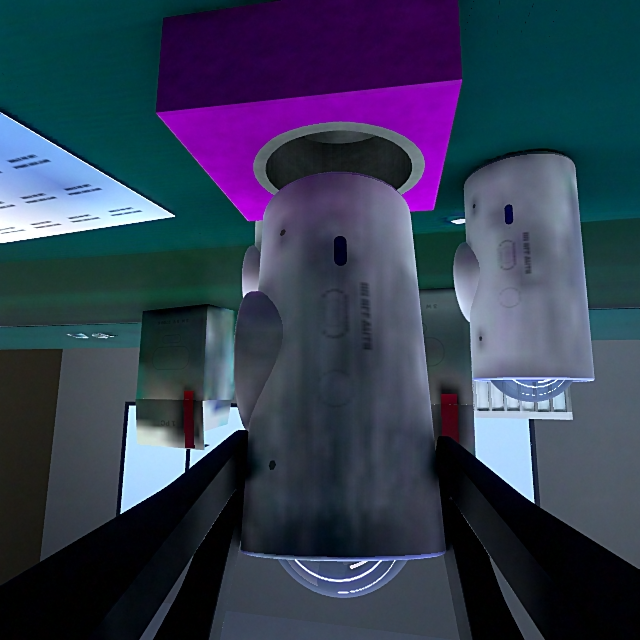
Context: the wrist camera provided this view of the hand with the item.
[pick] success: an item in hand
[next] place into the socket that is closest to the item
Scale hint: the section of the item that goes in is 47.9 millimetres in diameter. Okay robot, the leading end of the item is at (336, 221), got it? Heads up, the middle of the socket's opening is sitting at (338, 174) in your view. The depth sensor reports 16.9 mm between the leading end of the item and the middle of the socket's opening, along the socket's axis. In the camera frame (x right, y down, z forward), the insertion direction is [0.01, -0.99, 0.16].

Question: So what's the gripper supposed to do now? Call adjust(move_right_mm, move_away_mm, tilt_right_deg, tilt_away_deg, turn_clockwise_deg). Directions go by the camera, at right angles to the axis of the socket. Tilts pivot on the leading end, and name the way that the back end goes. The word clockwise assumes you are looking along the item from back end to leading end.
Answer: adjust(0.6, 0.1, -1, 15, 0)
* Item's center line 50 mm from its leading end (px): (338, 366)
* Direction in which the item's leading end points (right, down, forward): [0.00, -0.91, 0.41]
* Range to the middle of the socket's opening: 15.2 cm
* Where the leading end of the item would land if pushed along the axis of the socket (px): (336, 173)
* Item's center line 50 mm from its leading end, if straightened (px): (335, 374)
